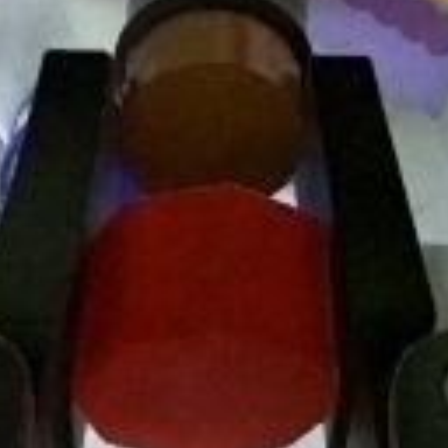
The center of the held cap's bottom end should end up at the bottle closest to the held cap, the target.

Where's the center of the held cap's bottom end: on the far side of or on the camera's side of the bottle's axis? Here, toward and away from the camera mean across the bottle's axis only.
far side
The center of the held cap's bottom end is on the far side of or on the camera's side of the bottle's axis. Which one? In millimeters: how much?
far side, 4.8 mm
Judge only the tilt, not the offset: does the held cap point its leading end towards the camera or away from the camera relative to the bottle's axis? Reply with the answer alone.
towards
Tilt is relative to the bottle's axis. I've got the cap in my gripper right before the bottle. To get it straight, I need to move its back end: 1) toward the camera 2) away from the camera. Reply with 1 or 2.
1
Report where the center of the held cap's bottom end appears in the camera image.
(211, 264)
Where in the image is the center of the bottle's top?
(211, 142)
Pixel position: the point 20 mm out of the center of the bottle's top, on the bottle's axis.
(208, 281)
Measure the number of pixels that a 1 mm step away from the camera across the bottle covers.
7.6
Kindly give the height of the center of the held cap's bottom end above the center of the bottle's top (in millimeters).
12.9 mm
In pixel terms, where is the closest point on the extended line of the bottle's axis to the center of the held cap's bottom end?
(209, 225)
